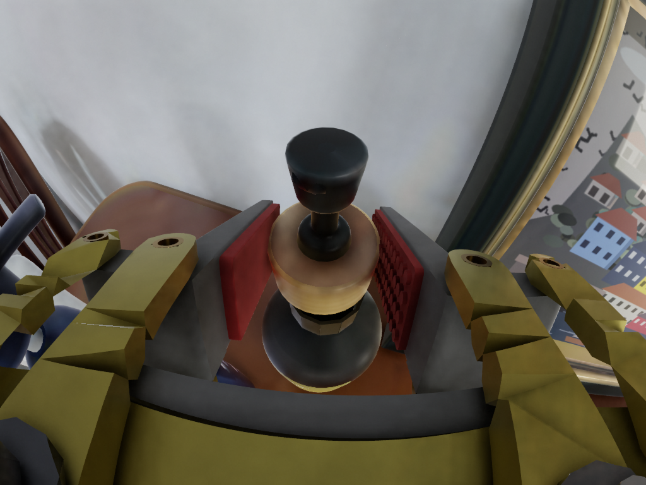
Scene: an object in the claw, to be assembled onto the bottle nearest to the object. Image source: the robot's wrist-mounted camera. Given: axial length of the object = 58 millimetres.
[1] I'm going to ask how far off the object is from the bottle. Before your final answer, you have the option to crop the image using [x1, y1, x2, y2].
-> [180, 120, 460, 400]
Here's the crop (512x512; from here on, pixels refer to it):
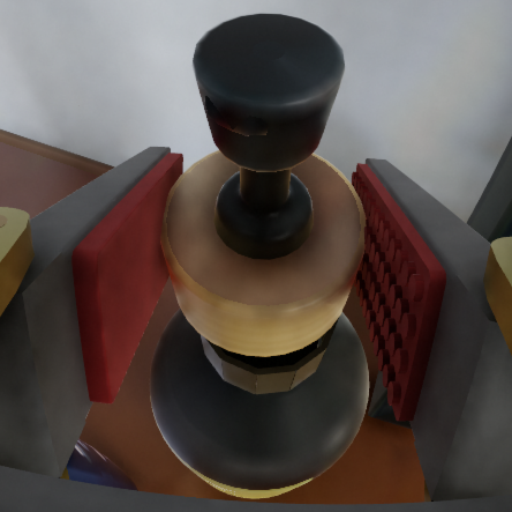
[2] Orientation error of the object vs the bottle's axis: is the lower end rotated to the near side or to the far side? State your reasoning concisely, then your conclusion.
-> If it were straight, the object would be seen about 26° from end-on
It's seen about 28° from end-on
Its upper end leans 28 - 26 = 2° to the far side, so its lower end points to the near side
Answer: near side
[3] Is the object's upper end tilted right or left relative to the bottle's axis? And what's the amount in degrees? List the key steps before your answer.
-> Lower end at [261, 275]
50 mm back along its center line: [267, 97]
If it were straight, that would be at [274, 105]
The difference has a component of 7.3 px left
At about 7.57 px/mm, that's 7.3 / 7.57 = 1.0 mm
Its upper end leans asin(1.0 / 50) = 1° that way, so its lower end points right
Answer: left, 1°
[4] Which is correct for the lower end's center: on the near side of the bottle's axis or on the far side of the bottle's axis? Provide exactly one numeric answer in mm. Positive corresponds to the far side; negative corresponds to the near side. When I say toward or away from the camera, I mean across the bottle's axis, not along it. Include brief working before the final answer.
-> Lower end at [261, 275], bottle at [267, 305]
Gap along the axis ≈ 6.4 mm
Pushed straight on, it lands at [260, 287]
Its miss has a component of 16.9 px to the far side
Scale that way ≈ 4.13 px/mm
Offset = 16.9 / 4.13 = 4.1 mm
Answer: 4.1
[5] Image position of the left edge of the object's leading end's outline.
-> [175, 267]
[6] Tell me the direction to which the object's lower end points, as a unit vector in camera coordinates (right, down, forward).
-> [-0.02, 0.55, 0.83]
